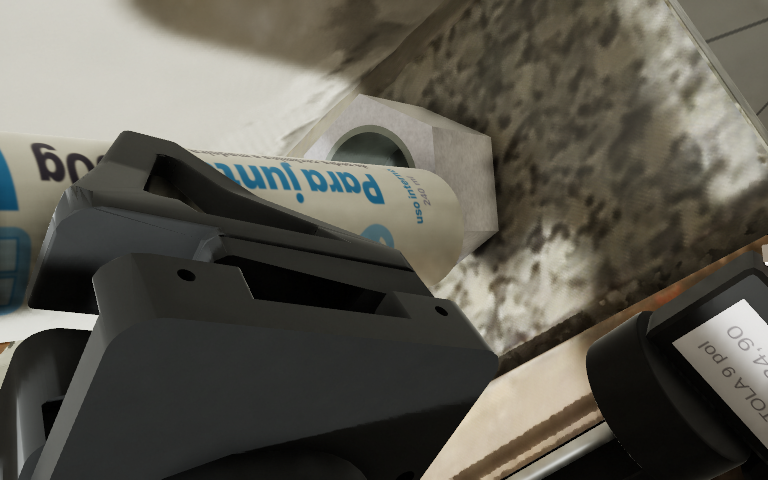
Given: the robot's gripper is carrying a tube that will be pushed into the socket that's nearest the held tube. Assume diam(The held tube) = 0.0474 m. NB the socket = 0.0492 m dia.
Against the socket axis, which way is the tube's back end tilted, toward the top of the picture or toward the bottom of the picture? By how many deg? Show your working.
Leading end at [413, 229]
50 mm back along its center line: [325, 230]
If it were straight, that would be at [324, 229]
The difference has a component of 1.2 px toward the bottom of the picture
At about 2.95 px/mm, that's 1.2 / 2.95 = 0.4 mm
Its back end leans asin(0.4 / 50) = 0° that way
Final answer: 0 degrees

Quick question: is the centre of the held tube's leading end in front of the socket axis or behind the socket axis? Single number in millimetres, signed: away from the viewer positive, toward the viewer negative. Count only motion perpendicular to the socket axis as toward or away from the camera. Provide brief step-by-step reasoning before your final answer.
Leading end at [413, 229], socket at [365, 190]
Gap along the axis ≈ 6.6 mm
Pushed straight in, it lands at [422, 229]
Its miss has a component of 58.3 px toward the viewer
Scale that way ≈ 1.9 px/mm
Offset = 58.3 / 1.9 = 30.7 mm
Final answer: -30.7

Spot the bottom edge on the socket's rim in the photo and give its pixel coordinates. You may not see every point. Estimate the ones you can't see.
[364, 248]

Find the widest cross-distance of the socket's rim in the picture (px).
116

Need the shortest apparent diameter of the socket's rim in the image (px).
88

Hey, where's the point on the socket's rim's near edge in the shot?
[412, 190]

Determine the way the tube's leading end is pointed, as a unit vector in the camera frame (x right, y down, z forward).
[0.63, -0.02, 0.78]

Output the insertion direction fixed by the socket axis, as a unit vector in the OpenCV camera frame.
[0.63, -0.01, 0.78]
